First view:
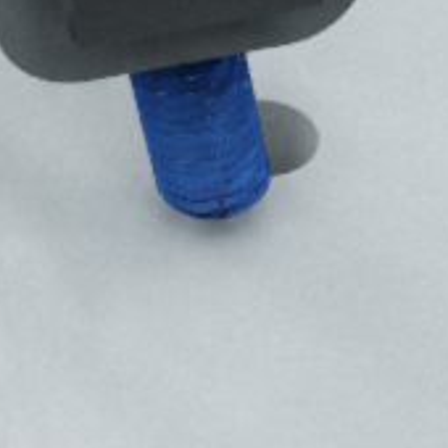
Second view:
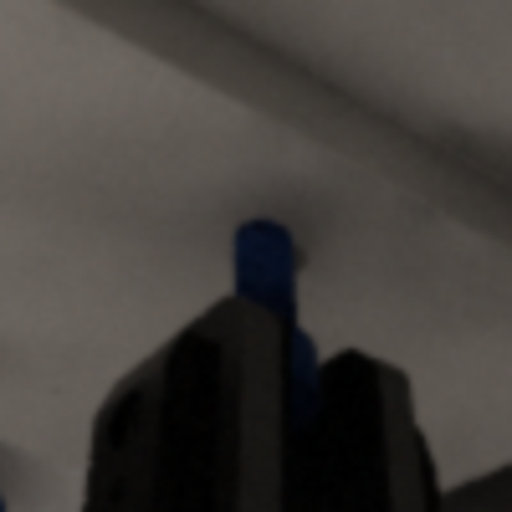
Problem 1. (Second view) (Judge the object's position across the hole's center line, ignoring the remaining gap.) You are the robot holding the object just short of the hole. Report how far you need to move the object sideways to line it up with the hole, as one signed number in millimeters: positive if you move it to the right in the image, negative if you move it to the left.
+2.2 mm

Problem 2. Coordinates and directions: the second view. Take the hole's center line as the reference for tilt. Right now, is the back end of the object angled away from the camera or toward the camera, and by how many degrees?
Toward the camera, 10 degrees

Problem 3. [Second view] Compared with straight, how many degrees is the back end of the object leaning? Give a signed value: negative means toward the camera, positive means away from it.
-10°

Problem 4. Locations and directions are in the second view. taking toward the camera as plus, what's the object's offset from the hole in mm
+7.5 mm

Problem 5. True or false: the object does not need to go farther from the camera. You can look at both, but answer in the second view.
False

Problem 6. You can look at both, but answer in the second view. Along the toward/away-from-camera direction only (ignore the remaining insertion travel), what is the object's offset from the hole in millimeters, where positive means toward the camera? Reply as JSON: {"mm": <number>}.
{"mm": 7.5}

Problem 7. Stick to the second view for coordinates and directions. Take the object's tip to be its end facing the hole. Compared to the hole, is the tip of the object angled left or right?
Left.

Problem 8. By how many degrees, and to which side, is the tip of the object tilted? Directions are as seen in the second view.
4° to the left
